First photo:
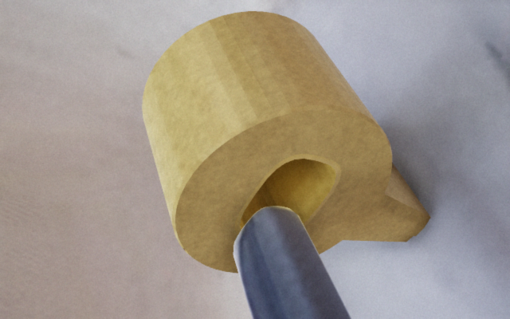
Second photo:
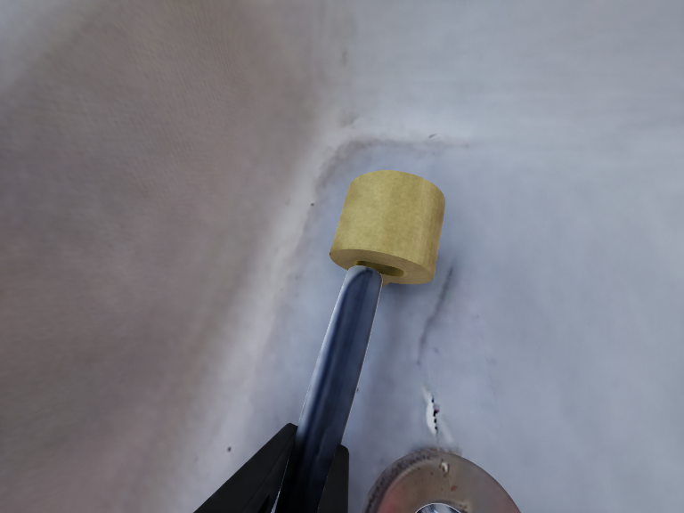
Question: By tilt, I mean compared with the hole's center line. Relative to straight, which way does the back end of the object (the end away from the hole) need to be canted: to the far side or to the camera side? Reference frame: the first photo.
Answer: Camera side

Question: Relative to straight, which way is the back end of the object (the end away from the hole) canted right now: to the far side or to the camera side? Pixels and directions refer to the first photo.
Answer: Far side

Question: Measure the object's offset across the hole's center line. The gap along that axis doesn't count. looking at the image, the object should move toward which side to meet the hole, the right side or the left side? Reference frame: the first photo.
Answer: the right side
